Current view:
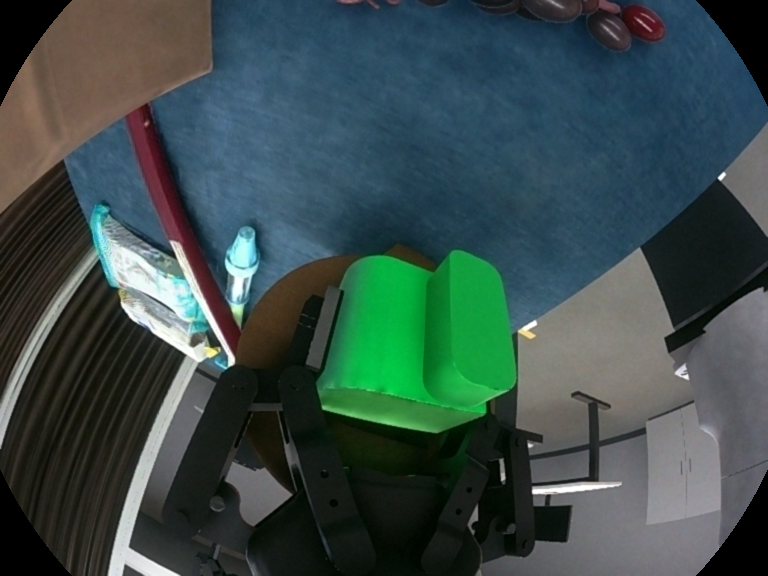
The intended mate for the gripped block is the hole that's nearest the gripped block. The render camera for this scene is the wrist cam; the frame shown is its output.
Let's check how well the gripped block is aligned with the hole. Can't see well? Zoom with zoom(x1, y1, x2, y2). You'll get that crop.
zoom(200, 250, 460, 510)
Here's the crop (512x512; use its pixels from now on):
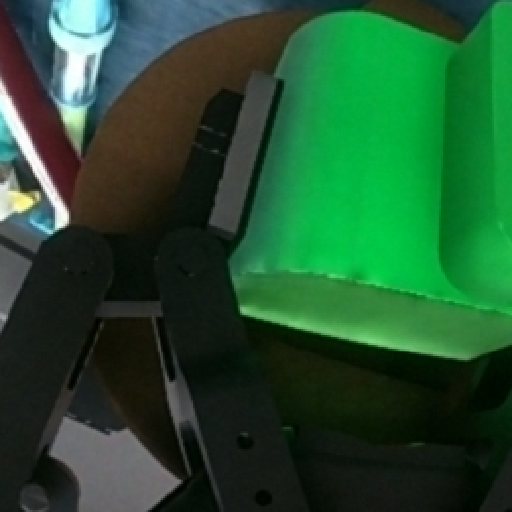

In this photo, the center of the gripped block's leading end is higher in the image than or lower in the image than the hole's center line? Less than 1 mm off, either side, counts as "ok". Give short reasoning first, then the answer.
Leading end at (362, 219), hole at (369, 247)
Gap along the axis ≈ 7.4 mm
Pushed straight in, it lands at (350, 228)
Its miss has a component of 16.5 px up in the image
Scale that way ≈ 3.67 px/mm
Offset = 16.5 / 3.67 = 4.5 mm
Final answer: higher

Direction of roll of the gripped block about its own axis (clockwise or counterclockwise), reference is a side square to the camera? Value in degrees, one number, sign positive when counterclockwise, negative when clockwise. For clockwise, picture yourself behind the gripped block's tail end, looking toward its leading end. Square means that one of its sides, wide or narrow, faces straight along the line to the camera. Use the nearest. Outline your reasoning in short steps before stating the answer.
Across its leading end, its midline runs from (242, 183) to (470, 248)
Square to the camera, that would run from (275, 133) to (451, 304)
So it's rolled about 33° counterclockwise
Final answer: 33

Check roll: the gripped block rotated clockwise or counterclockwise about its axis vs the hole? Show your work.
Across its leading end, its midline runs from (242, 183) to (470, 248)
Matched to the hole, that would run from (245, 173) to (469, 258)
So it's rolled about 5° counterclockwise
Final answer: counterclockwise

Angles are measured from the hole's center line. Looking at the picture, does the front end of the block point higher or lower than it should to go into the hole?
lower

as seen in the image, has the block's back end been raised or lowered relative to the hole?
it's been raised.

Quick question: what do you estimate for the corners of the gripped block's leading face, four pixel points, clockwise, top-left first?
(269, 84), (471, 151), (465, 361), (211, 305)

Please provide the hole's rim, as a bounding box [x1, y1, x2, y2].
[215, 102, 483, 392]

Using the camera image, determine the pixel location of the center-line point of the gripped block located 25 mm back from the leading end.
(406, 175)

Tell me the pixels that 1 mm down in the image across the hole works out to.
3.7

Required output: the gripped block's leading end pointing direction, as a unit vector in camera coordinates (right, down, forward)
[-0.37, 0.57, 0.73]

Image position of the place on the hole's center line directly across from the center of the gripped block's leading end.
(381, 239)
